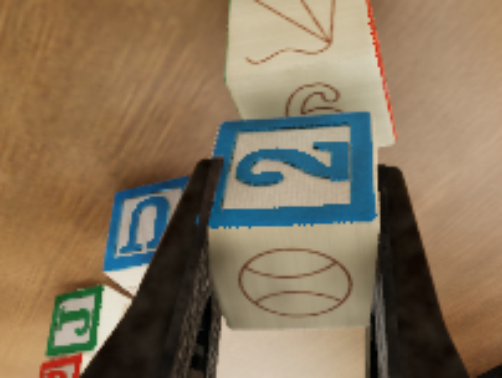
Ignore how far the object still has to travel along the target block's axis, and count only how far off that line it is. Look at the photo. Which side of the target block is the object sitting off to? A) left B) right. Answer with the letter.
A
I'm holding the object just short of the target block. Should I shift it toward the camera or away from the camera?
I should shift it toward the camera.
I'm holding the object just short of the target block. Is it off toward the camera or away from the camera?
It's off away from the camera.
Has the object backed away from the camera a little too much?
Yes
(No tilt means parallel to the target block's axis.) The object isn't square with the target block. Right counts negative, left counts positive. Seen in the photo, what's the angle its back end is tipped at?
5°
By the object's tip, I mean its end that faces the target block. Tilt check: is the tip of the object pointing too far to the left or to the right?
right
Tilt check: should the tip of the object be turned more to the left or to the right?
left
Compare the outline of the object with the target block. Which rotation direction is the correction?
Counterclockwise
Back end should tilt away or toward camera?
away
